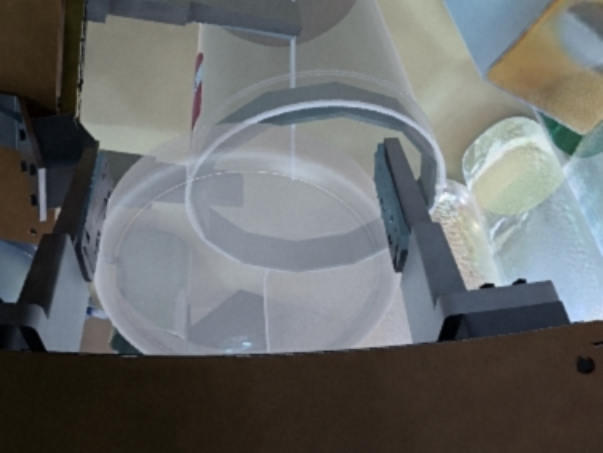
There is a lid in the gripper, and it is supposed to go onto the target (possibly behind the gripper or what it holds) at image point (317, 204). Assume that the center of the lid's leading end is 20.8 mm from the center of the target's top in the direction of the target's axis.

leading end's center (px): [246, 252]
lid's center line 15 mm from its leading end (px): [246, 281]
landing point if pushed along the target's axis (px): [243, 204]

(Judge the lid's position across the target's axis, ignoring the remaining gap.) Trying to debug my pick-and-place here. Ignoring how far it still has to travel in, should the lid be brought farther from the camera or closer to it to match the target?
Farther

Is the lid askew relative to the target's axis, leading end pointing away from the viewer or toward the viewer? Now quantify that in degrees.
away, 17 deg

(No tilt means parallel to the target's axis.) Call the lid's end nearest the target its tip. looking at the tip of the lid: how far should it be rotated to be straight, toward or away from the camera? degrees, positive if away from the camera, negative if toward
-17°
